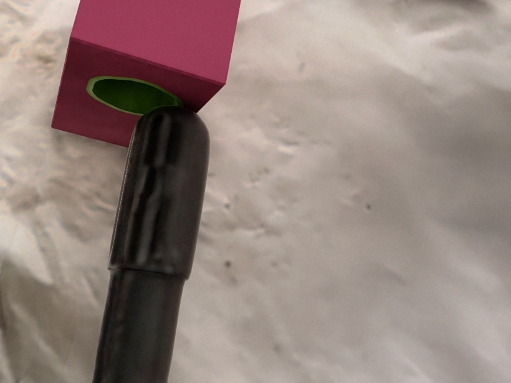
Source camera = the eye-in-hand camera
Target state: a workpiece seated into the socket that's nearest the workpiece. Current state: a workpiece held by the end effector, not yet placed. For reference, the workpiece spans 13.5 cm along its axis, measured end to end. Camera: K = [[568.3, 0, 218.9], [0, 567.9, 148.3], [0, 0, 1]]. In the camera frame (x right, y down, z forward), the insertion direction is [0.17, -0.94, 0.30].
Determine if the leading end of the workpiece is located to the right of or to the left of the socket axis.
Right
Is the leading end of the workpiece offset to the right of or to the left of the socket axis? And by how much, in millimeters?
Right, 11 mm
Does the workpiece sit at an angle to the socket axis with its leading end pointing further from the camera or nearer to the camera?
Further
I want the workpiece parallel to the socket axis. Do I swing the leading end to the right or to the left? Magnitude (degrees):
Right, 2°
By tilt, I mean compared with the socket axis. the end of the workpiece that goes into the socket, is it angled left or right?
left
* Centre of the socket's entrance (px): [135, 98]
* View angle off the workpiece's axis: 68°
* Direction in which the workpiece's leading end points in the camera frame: [0.12, -0.94, 0.33]
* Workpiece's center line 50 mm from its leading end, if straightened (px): [135, 309]
